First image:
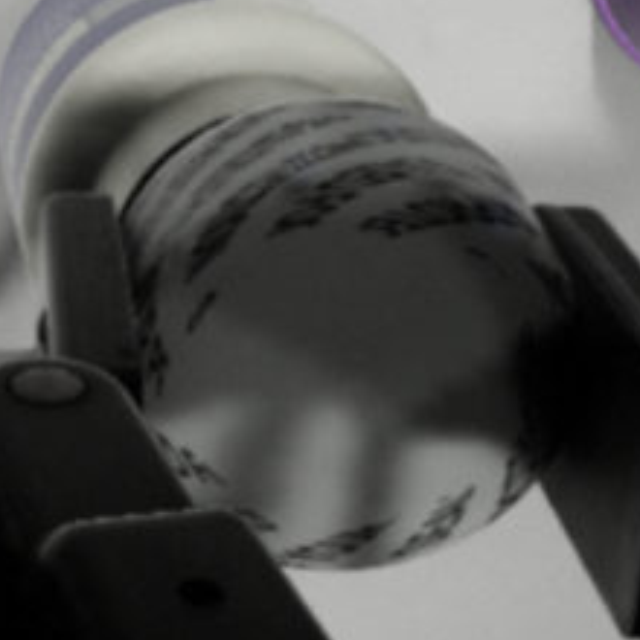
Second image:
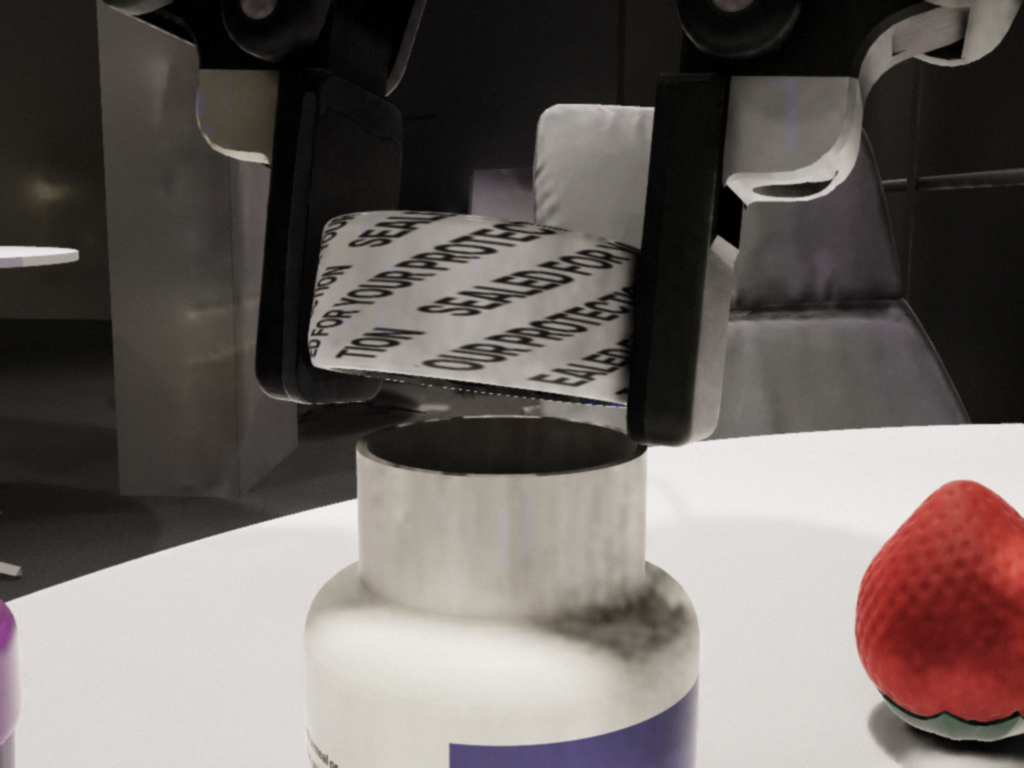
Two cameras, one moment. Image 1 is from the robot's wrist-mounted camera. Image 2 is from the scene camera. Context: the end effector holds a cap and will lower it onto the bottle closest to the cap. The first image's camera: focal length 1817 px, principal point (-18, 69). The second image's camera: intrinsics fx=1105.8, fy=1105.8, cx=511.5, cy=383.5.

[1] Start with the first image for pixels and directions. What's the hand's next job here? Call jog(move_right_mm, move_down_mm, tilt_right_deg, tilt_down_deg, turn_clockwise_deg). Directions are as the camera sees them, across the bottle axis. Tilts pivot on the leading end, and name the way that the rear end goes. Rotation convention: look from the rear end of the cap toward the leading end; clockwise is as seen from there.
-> jog(-2.2, 1.3, 3, -13, 0)
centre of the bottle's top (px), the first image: (279, 278)
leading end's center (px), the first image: (318, 285)
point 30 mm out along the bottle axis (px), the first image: (357, 391)
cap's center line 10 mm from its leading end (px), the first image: (336, 344)
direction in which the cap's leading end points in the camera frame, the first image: [0.01, -0.40, 0.92]
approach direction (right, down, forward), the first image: [-0.04, -0.18, 0.98]
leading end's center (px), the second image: (479, 388)
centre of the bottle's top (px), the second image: (502, 442)
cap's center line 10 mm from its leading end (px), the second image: (490, 301)
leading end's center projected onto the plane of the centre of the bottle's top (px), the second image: (480, 443)
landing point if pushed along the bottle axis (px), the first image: (303, 265)

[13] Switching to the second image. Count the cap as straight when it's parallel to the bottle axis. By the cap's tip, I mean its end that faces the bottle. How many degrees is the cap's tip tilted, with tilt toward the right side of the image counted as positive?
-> -7°

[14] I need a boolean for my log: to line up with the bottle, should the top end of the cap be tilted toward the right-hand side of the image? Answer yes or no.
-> no
